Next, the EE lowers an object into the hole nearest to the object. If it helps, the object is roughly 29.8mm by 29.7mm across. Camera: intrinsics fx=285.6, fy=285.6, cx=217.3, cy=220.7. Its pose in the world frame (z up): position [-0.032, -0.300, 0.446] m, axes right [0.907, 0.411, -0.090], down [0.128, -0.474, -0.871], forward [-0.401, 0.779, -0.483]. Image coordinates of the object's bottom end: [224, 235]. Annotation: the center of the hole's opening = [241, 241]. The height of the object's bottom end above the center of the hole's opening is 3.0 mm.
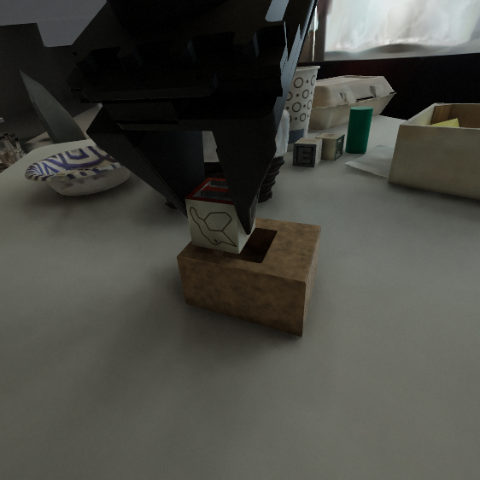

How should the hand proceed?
Shift the object 10 mm to the right and 3 mm nearer to the camera. Then slide it straight in.

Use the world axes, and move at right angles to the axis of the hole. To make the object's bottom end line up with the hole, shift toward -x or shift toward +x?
+x

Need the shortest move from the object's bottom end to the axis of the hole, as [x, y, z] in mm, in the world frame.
[10.2, 1.6, 0.0]

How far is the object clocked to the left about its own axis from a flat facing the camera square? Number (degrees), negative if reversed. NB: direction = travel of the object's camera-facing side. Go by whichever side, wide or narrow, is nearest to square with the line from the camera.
26

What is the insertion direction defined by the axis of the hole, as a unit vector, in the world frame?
[0.00, 0.00, -1.00]
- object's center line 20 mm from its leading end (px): [222, 206]
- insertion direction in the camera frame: [0.09, 0.87, 0.48]
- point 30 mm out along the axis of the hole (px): [239, 195]
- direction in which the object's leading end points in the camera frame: [0.09, 0.86, 0.51]
